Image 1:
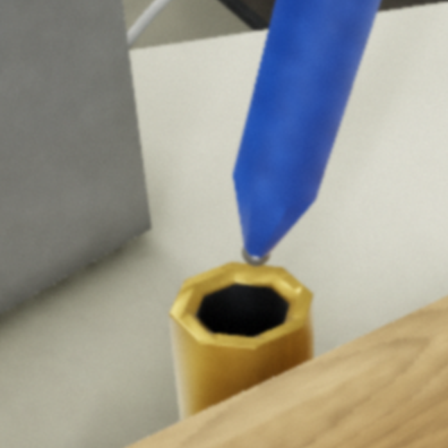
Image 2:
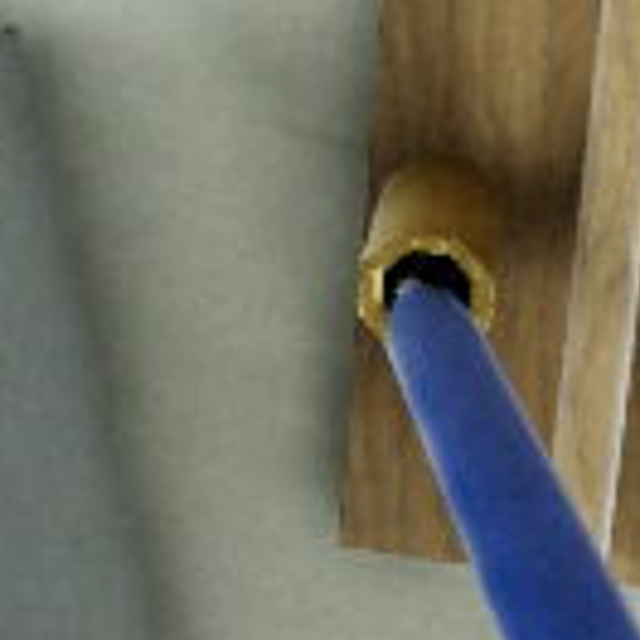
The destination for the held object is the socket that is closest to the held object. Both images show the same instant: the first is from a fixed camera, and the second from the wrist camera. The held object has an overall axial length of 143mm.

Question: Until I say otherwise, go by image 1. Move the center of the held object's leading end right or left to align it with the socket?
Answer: left
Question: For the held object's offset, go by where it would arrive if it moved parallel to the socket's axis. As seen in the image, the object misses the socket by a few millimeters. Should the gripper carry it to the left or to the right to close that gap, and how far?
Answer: To the left, 1.6 mm
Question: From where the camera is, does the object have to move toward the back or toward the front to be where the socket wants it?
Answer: front
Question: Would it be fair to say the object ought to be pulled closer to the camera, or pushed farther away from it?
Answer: pulled
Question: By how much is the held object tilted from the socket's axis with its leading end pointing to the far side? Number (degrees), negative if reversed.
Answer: +10
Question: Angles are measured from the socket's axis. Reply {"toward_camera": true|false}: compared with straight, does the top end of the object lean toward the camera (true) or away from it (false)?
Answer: {"toward_camera": true}
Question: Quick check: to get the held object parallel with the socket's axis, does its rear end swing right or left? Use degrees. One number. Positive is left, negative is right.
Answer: +13
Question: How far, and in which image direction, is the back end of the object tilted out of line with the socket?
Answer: 13° to the right
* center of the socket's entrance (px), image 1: (243, 302)
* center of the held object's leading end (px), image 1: (253, 262)
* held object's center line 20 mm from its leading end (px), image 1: (287, 145)
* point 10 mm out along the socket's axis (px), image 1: (239, 239)
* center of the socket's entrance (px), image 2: (425, 296)
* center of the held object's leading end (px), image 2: (408, 286)
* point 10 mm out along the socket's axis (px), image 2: (418, 333)
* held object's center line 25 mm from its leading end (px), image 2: (446, 366)
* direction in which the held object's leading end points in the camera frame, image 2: [-0.16, -0.14, 0.98]
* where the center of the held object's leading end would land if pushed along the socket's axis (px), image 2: (412, 273)
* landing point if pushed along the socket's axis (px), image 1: (254, 286)
